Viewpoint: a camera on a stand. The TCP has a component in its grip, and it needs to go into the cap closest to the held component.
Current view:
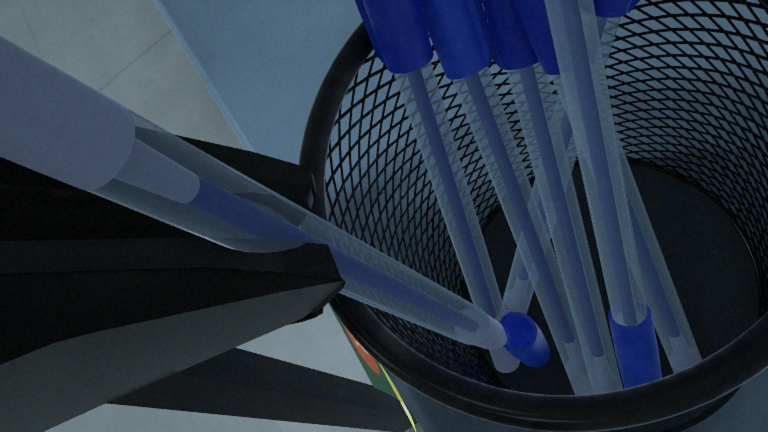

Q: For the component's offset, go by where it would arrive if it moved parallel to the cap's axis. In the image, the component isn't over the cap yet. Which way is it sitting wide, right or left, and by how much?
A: Left, 2 mm
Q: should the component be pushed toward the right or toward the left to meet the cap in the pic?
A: toward the right
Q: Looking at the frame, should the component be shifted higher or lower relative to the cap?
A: Higher
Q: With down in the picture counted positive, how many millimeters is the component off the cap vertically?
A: 3 mm
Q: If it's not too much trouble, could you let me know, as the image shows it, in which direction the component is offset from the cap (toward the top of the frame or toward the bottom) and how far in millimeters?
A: Toward the bottom of the frame, 3 mm
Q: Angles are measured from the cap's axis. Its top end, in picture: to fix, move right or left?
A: right
